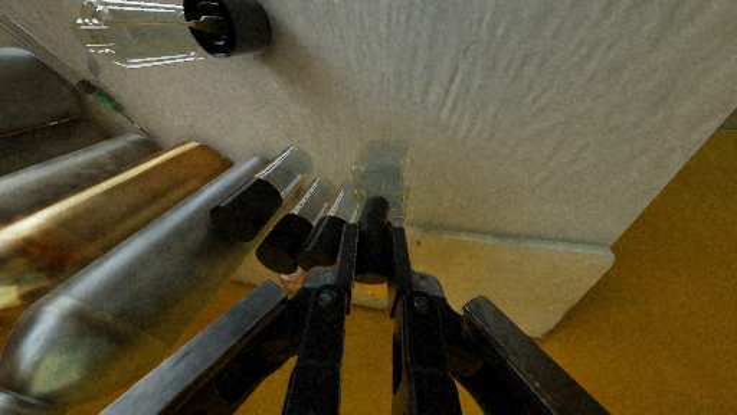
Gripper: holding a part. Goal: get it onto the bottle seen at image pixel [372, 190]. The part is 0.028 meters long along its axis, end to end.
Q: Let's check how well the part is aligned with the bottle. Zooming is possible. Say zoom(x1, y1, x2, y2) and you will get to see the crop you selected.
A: zoom(310, 170, 470, 330)
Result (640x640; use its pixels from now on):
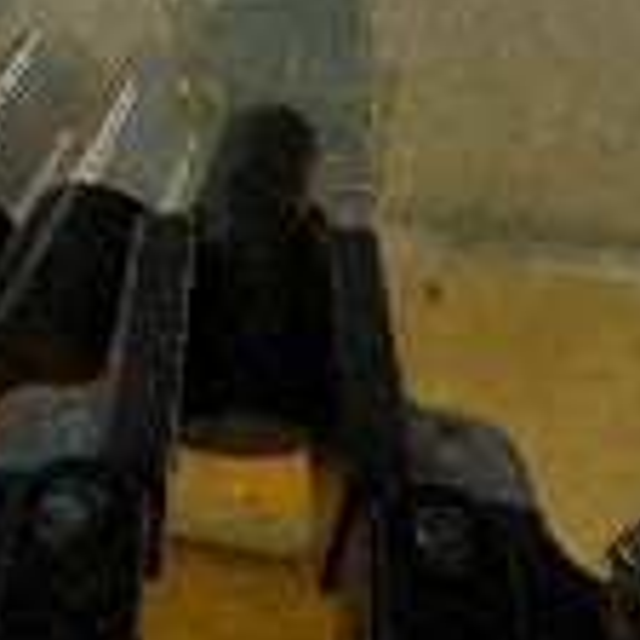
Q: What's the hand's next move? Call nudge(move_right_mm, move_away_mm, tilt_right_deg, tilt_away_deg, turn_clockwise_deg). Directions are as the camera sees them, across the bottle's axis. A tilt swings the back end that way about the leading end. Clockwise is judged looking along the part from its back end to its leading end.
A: nudge(-7.6, -4.6, -13, -14, 0)
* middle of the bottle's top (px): (251, 81)
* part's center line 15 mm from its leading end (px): (246, 340)
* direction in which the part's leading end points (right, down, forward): [0.05, -0.82, 0.57]
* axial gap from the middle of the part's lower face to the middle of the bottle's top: 28.4 mm
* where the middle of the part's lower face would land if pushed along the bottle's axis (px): (288, 118)
